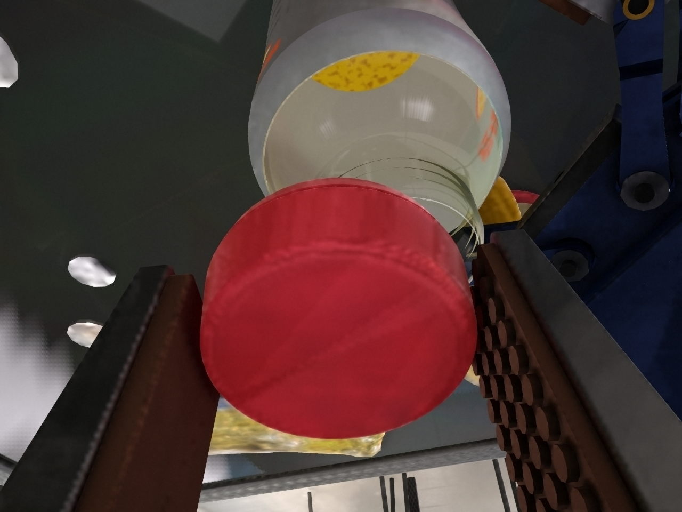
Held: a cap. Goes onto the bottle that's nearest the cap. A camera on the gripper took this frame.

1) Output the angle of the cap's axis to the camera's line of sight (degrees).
38°
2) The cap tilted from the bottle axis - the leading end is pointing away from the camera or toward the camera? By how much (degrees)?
Away, 10°
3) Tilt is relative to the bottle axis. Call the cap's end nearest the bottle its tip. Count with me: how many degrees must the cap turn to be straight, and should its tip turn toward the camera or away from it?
10 degrees, toward the camera.
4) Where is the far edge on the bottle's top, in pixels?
(399, 316)
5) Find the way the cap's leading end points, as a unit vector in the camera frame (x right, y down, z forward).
[-0.04, -0.57, 0.82]
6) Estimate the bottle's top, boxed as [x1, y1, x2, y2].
[312, 196, 483, 317]
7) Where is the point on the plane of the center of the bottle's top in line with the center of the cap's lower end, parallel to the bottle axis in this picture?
(335, 255)
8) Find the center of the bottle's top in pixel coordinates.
(397, 264)
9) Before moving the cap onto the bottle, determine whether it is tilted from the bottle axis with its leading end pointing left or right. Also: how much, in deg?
Left, 2°
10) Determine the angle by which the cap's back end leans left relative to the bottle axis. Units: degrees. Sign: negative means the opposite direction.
-2
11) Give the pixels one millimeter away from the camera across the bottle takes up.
4.0
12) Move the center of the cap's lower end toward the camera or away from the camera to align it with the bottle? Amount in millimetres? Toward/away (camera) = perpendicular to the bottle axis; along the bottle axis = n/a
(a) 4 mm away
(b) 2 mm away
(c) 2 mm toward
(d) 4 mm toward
a
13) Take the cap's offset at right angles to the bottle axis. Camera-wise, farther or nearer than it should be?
Nearer
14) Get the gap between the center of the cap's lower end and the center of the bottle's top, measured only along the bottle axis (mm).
5 mm
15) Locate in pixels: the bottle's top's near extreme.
(395, 196)
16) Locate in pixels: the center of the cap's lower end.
(336, 278)
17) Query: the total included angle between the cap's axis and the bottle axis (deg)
10°
